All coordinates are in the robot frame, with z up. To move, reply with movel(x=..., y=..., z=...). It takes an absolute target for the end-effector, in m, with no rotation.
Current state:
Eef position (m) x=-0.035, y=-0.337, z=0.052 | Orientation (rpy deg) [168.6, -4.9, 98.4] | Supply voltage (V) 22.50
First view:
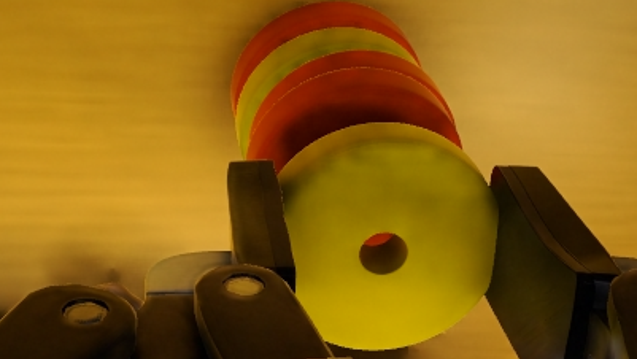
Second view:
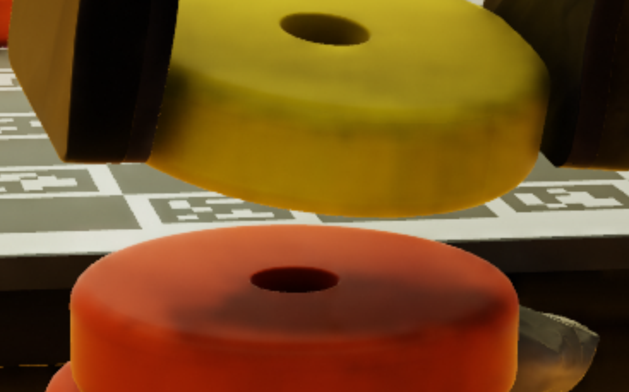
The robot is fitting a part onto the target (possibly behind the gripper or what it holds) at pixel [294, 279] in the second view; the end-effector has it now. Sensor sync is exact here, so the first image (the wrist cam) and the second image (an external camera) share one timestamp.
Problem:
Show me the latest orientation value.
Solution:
[168.6, -4.9, 98.4]

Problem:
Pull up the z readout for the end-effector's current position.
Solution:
0.052 m

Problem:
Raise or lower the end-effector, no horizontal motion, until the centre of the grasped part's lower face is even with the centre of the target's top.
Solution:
movel(x=-0.035, y=-0.337, z=0.039)
